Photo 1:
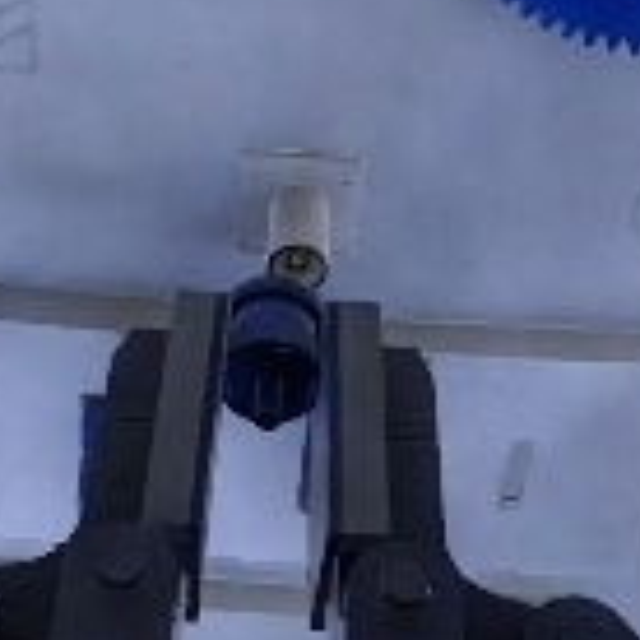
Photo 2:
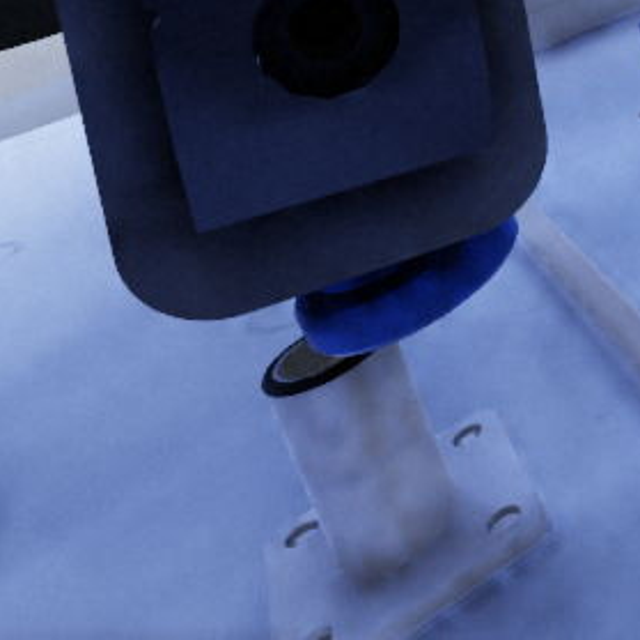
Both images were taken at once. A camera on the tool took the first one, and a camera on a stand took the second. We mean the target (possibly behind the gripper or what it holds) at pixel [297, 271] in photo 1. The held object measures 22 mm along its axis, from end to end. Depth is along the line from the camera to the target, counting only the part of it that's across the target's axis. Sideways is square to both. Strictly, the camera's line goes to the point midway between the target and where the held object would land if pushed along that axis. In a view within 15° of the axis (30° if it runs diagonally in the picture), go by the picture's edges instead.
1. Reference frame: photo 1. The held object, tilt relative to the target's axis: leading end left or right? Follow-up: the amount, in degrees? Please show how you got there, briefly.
Leading end at [273, 318]
20 mm back along its center line: [268, 408]
If it were straight, that would be at [267, 417]
The difference has a component of 0.0 px right
At about 8.06 px/mm, that's 0.0 / 8.06 = 0.0 mm
Its rear end leans asin(0.0 / 20) = 0° that way
Answer: 0°
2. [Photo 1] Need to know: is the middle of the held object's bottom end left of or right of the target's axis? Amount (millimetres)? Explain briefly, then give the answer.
Leading end at [273, 318], target at [297, 271]
Gap along the axis ≈ 2.0 mm
Pushed straight on, it lands at [274, 308]
Its miss has a component of 20.6 px left
Scale that way ≈ 7.33 px/mm
Offset = 20.6 / 7.33 = 2.8 mm
Answer: left, 2.8 mm
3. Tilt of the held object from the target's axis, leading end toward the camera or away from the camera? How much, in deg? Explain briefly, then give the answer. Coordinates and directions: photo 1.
If it were straight, the held object would be seen about 39° from end-on
It's seen about 34° from end-on
Its rear end leans 39 - 34 = 5° toward the camera, so its leading end points away from the camera
Answer: away, 5°
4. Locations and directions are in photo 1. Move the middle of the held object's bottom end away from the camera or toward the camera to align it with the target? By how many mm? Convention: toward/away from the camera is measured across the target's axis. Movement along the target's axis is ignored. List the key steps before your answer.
Photo 1: leading end at [273, 318], target at [297, 271]
Photo 2: leading end at [421, 284], target at [325, 346]
Let g be the gap along the axis, d the offset away from photo 1's camera, and s the offset to the right in photo 1
s ≈ -2.8 mm
In photo 1 it looks 6.5 mm out along the axis: 0.6 g + 0.8 d + 0.01 s = 6.5
In photo 2 it looks 0.7 mm out along the axis: 0.92 g - 0.01 d + 0.38 s = 0.7
Solving: g = 2.0 mm, d = 6.7 mm
Answer: toward, 6.7 mm
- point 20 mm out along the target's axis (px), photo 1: [292, 368]
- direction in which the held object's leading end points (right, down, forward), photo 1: [0.04, -0.40, 0.91]
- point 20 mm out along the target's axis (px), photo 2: [218, 84]
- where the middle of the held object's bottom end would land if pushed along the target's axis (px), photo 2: [430, 309]
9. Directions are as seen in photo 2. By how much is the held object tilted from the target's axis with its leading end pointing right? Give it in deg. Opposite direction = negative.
5
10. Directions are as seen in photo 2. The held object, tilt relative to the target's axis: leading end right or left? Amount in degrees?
right, 5°
